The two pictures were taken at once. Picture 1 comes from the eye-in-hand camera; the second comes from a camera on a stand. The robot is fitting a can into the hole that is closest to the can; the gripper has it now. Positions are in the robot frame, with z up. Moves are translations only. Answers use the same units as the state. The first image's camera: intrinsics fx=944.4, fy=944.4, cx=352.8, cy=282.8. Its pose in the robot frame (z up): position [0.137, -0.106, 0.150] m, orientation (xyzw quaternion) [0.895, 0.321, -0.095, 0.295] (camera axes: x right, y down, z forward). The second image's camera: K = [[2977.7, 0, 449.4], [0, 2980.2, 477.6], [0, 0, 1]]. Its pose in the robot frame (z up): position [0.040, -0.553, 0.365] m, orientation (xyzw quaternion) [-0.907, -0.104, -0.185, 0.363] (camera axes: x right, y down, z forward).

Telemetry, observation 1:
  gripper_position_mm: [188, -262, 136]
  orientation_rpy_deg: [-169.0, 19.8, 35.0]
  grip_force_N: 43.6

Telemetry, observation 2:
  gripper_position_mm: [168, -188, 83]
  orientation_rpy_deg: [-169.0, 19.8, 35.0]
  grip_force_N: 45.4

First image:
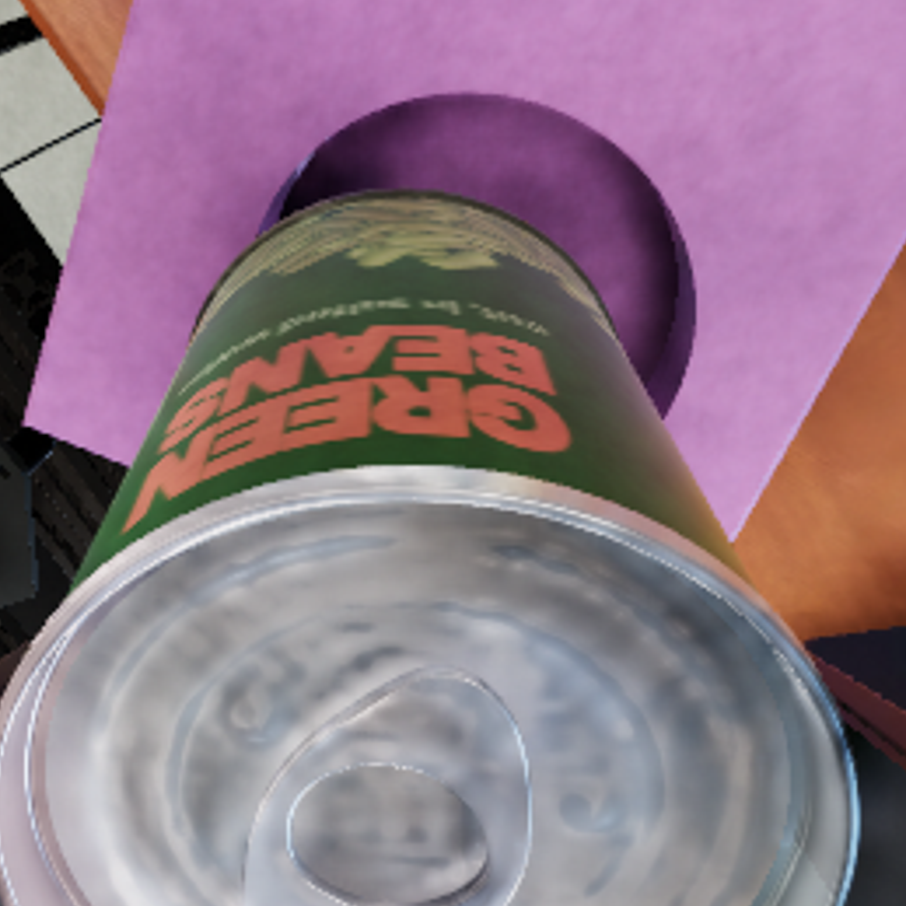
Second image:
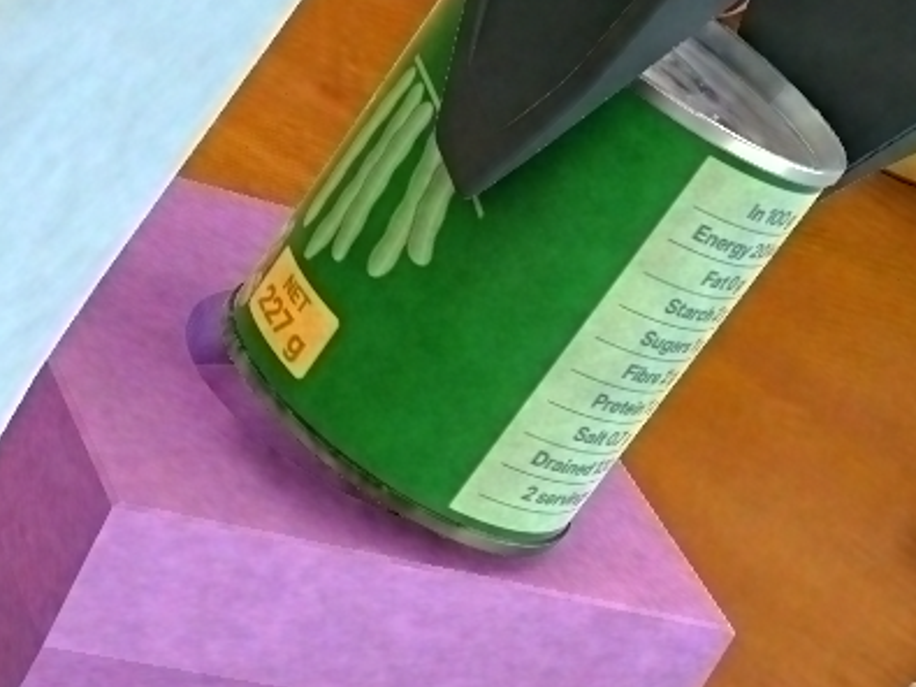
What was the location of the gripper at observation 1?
[188, -262, 136]
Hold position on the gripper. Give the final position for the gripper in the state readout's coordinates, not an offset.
[168, -188, 83]
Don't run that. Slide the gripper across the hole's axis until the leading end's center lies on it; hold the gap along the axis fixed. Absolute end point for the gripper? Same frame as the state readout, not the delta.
[168, -174, 79]
